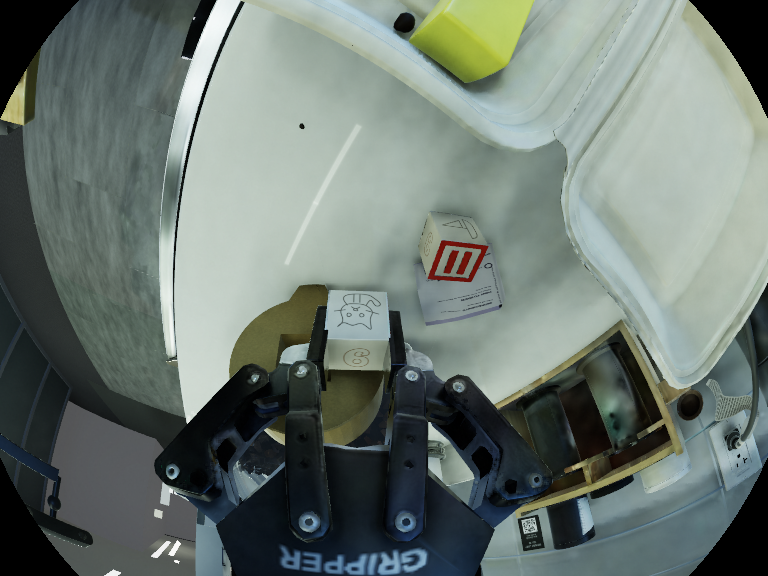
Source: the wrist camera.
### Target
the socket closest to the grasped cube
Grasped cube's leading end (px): (355, 346)
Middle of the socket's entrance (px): (303, 356)
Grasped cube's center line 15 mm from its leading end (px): (356, 331)
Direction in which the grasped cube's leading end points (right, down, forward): [-0.10, 0.69, 0.72]
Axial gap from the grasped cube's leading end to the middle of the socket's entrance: 12 mm
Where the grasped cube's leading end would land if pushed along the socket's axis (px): (356, 358)
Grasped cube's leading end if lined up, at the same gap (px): (299, 345)
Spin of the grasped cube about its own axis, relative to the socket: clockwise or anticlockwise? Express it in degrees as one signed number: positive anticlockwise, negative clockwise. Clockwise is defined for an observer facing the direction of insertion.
-2
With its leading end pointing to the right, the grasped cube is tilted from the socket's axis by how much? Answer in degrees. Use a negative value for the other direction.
-3
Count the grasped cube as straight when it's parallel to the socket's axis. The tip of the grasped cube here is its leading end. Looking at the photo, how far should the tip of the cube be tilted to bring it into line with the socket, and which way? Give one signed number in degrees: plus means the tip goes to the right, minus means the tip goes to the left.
3°
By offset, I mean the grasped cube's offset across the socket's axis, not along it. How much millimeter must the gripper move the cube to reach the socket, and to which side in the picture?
31 mm to the left
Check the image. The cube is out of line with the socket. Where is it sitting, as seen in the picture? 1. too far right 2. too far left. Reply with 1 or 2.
1
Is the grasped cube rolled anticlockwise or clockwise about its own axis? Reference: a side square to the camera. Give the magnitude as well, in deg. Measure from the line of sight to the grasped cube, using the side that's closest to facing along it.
Anticlockwise, 2 degrees
